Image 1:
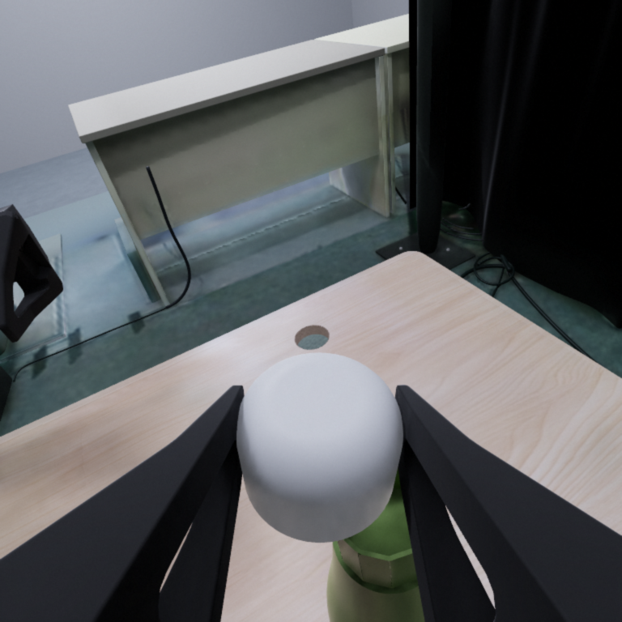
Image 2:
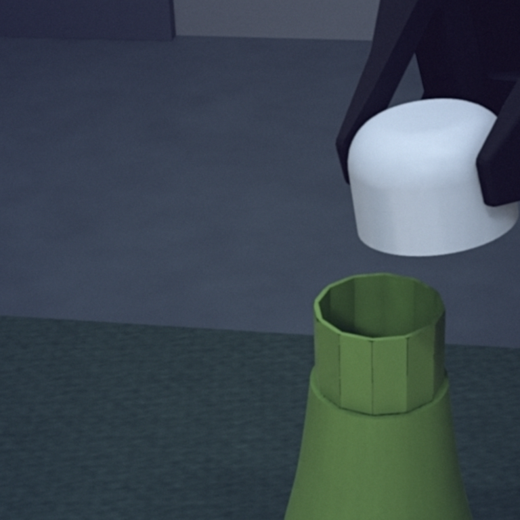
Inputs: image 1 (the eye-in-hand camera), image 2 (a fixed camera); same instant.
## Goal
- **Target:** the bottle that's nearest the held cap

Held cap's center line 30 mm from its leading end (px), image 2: [423, 117]
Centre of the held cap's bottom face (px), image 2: [437, 221]
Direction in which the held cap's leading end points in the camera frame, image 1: [0.00, 0.77, 0.64]
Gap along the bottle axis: 30.9 mm
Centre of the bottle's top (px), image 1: [382, 499]
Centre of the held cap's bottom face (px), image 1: [318, 464]
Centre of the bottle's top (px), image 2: [378, 305]
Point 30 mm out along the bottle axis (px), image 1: [377, 451]
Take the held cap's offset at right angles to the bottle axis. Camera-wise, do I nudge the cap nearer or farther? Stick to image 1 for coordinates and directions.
farther
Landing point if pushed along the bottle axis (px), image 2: [435, 319]
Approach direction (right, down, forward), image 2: [0.04, 0.87, 0.49]
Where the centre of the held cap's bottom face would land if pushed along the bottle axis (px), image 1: [331, 512]
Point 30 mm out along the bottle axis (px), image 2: [378, 212]
